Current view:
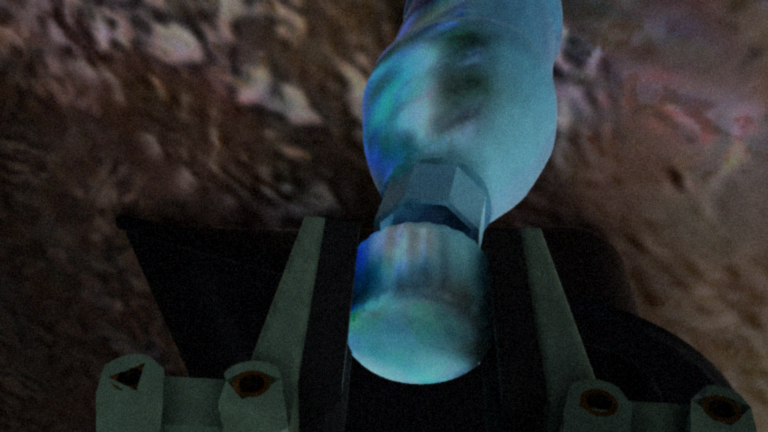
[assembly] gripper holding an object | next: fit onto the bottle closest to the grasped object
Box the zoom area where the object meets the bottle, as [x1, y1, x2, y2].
[280, 100, 570, 390]
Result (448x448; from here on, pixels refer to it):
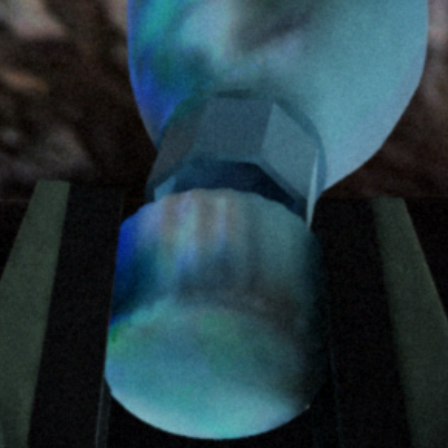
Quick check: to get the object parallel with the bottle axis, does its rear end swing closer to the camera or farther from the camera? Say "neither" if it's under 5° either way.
closer
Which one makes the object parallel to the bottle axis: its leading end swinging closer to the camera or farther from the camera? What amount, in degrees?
7° farther
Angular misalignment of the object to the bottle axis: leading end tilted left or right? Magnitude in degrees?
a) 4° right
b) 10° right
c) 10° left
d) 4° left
c
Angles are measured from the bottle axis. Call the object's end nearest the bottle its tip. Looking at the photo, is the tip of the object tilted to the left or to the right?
To the left.
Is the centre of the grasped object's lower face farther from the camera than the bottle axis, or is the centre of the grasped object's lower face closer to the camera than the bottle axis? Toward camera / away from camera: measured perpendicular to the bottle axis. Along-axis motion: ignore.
closer
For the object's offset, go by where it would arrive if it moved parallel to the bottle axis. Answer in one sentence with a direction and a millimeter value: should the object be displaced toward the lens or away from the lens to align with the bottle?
It should be displaced 1.9 mm away from the lens.
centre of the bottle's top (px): (225, 220)
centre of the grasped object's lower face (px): (214, 266)
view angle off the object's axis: 47°
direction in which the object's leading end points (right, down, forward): [0.04, -0.68, 0.73]
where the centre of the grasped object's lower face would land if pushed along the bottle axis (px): (229, 211)
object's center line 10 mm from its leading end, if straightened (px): (203, 310)
